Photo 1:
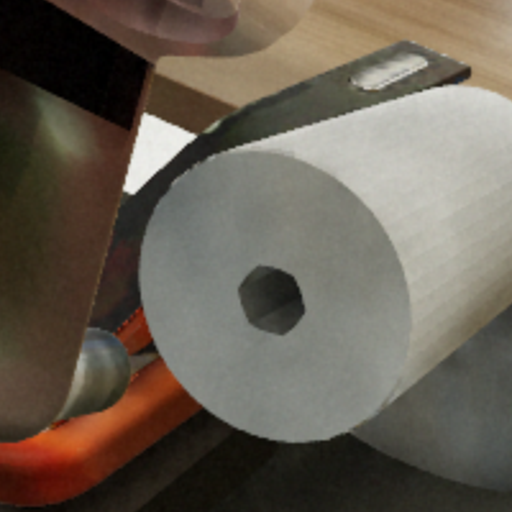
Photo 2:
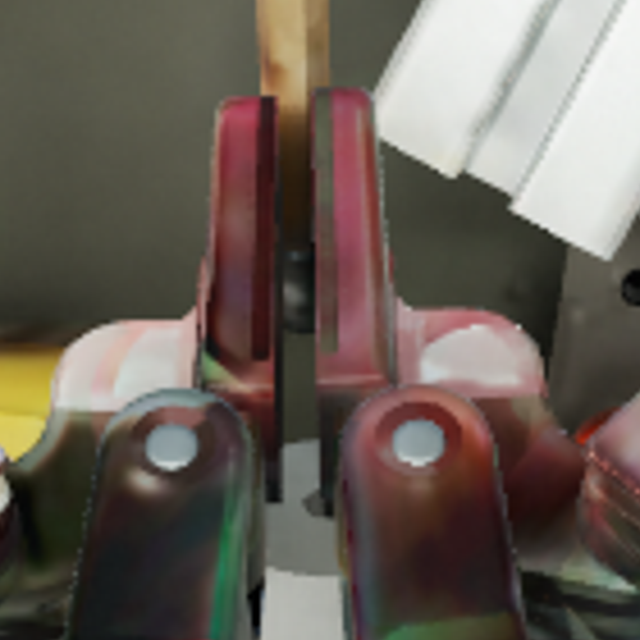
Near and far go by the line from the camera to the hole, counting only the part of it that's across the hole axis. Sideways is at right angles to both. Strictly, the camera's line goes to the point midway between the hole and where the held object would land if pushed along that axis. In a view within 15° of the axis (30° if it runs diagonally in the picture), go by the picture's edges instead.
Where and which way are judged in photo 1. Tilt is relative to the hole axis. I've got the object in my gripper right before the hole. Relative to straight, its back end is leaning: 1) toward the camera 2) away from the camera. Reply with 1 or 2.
1

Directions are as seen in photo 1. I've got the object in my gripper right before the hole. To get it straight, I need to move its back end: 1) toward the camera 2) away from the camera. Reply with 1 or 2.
2

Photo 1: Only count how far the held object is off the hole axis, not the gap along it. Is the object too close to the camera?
Yes.

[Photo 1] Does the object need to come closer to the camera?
No.

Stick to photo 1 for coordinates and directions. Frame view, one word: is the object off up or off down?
up

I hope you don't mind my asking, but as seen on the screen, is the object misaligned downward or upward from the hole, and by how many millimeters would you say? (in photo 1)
Upward, 1.7 mm

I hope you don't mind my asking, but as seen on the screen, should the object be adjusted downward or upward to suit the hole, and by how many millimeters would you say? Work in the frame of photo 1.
Downward, 1.7 mm

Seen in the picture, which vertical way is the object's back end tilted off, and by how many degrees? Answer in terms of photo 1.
Up, 12°

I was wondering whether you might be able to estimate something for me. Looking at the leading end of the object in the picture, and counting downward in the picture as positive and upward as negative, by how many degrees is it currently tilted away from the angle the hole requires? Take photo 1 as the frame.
+12°
